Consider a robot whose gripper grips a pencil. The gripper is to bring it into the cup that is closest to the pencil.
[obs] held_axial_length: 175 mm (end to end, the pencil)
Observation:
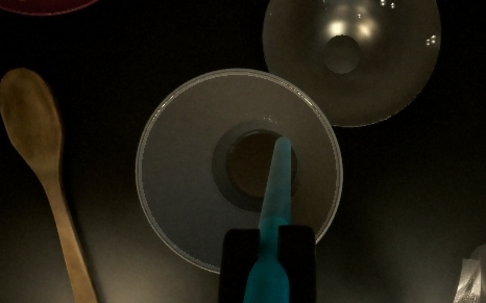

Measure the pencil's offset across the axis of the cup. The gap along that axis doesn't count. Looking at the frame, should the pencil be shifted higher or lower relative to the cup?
Lower
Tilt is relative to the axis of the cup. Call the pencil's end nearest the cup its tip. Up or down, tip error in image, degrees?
Up 10°
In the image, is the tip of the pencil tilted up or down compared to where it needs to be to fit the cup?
up
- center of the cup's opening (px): (238, 175)
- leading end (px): (283, 144)
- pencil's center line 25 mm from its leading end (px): (282, 155)
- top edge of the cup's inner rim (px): (237, 73)
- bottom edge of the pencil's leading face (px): (283, 152)
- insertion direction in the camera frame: [0.03, -0.13, 0.99]
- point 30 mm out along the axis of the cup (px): (230, 179)
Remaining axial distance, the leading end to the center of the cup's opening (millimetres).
Can't tell exactly from nearly end-on: roughly 1 to 24 mm. A look from the side would settle it.
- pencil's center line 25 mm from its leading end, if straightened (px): (282, 143)
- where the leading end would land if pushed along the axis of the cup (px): (283, 144)
